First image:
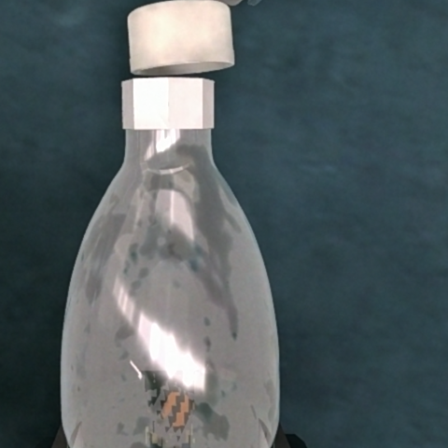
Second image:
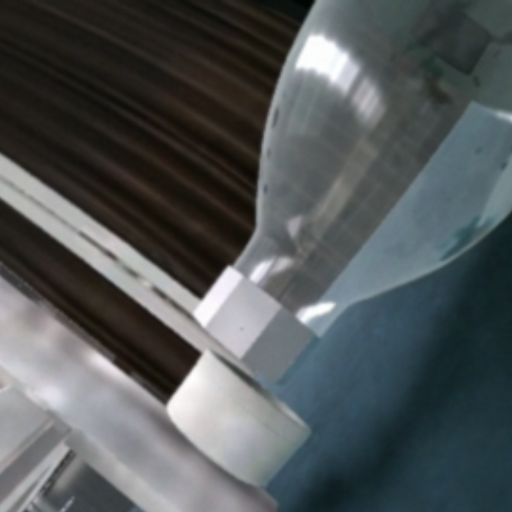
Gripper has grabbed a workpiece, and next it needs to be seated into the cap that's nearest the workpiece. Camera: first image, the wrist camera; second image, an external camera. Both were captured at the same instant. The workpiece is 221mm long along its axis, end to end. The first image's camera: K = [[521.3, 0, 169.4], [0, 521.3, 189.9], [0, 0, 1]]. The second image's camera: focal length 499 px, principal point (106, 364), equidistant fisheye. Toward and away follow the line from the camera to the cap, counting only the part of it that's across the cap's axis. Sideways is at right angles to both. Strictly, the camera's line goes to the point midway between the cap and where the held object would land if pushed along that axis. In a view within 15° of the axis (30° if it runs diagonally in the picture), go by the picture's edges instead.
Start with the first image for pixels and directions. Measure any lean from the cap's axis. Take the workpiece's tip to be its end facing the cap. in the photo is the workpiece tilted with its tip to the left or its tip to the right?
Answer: right

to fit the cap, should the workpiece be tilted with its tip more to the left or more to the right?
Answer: left

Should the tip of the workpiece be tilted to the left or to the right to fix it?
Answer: The tip should be tilted to the left.

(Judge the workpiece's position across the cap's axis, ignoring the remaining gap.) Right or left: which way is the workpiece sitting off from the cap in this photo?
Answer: left

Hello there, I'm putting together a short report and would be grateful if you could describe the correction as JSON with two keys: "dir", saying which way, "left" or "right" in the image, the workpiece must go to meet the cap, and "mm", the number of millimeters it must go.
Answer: {"dir": "right", "mm": 4.6}

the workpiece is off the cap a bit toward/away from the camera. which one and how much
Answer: toward, 10.5 mm

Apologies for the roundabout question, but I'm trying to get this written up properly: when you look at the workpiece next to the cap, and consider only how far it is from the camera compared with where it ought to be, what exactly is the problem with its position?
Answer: It's too close to the camera

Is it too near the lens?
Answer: Yes
